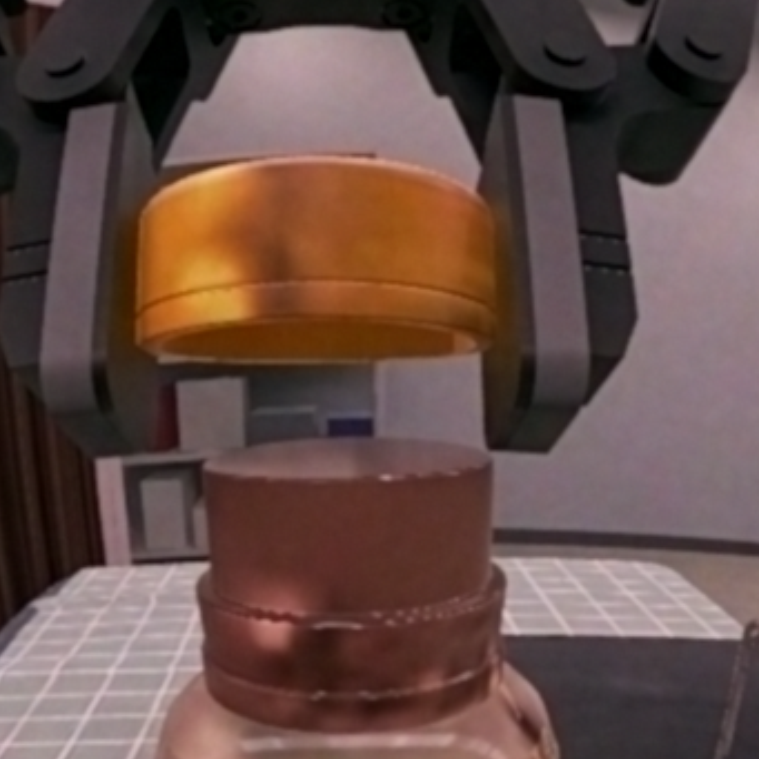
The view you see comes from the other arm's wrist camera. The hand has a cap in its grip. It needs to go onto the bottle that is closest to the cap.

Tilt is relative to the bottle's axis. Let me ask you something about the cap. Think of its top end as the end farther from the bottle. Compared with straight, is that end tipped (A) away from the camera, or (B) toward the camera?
A

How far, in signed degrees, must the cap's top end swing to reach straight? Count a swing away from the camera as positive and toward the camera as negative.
-8°

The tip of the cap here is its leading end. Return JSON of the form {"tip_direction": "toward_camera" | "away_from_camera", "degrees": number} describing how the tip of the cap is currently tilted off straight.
{"tip_direction": "toward_camera", "degrees": 8}

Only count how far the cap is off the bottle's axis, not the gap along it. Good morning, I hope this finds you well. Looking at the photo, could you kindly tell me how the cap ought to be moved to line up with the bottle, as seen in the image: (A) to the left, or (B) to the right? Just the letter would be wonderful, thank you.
B
